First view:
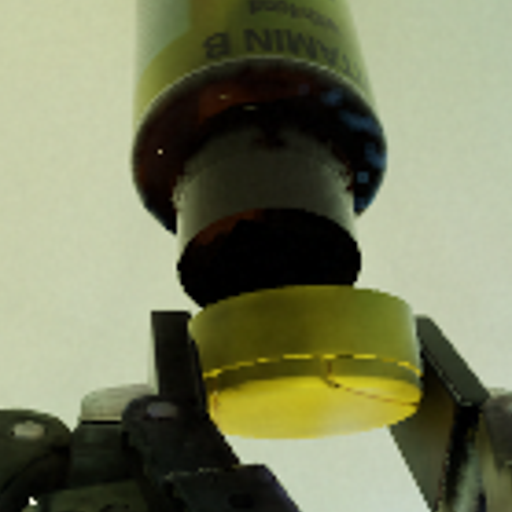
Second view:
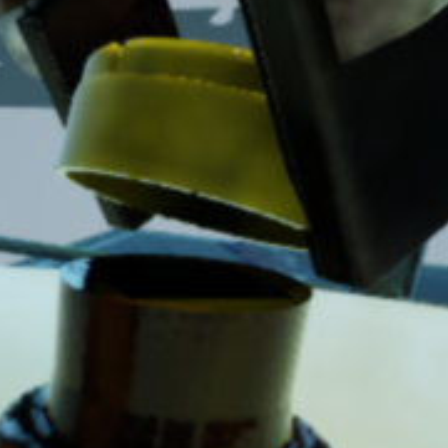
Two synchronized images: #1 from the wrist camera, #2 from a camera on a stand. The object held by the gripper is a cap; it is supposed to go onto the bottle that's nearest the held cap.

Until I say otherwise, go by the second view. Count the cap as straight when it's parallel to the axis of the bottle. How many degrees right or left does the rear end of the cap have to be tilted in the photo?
11.9° left.

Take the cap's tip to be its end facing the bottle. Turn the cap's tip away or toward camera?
away

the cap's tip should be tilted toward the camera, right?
no

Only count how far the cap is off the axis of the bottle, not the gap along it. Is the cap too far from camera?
Yes

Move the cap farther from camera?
No

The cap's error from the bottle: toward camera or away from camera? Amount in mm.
Away from camera, 7.6 mm.
